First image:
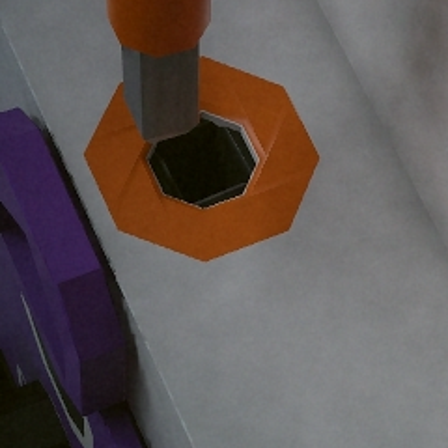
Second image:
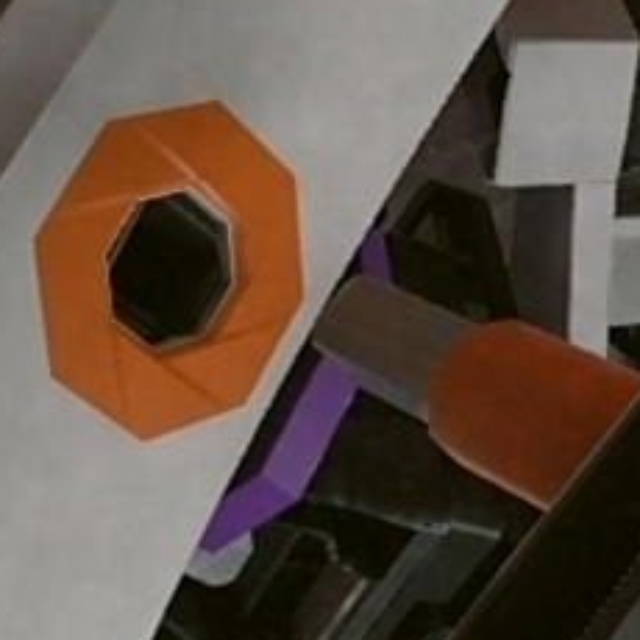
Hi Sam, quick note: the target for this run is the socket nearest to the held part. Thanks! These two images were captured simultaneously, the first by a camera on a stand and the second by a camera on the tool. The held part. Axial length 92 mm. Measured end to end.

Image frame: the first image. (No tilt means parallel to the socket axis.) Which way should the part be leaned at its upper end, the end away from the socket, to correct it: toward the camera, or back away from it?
Toward the camera

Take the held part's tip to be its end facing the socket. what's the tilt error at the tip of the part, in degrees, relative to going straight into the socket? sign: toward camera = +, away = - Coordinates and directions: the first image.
+9°

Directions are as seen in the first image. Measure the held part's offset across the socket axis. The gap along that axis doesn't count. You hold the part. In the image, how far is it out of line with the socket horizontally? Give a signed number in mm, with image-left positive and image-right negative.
+6.3 mm

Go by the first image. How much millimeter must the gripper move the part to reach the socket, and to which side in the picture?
6.3 mm to the right

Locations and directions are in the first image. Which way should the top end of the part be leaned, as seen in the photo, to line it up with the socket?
Right

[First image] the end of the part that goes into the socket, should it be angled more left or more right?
left

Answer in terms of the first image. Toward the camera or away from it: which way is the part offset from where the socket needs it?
Toward

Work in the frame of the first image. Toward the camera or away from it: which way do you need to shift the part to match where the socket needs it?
Away
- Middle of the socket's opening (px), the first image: [203, 156]
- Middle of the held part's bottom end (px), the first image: [161, 123]
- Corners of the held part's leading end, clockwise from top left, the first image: [129, 112], [176, 99], [194, 135], [146, 149]
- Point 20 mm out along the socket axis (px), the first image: [210, 91]
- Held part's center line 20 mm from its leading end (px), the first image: [159, 30]
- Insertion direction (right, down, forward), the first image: [-0.24, 0.46, 0.86]
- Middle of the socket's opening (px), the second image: [177, 270]
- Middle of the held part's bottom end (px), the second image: [343, 321]
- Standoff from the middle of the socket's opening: 1.82 cm
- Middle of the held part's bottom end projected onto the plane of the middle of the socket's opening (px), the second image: [233, 298]
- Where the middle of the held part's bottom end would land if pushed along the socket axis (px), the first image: [157, 181]

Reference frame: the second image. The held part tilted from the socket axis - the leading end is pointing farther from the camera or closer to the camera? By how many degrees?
Farther, 5°

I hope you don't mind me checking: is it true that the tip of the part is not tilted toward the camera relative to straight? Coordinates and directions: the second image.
Yes
